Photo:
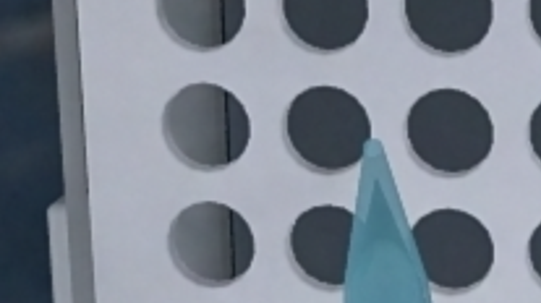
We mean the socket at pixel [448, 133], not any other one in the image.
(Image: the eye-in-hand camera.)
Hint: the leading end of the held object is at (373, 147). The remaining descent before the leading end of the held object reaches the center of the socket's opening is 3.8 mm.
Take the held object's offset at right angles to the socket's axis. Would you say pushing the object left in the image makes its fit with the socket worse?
Yes
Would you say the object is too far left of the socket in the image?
Yes
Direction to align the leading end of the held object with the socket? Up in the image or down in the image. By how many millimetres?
Up, 0.5 mm
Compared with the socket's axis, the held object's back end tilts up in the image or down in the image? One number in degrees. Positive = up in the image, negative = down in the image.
-6
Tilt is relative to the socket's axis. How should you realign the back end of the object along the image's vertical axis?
Tilt it up
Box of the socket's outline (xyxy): [403, 88, 493, 177]
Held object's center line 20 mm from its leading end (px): (381, 233)
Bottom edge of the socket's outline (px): (448, 178)
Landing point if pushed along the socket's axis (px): (381, 137)
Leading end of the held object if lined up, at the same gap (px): (441, 143)
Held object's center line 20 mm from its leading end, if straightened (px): (327, 207)
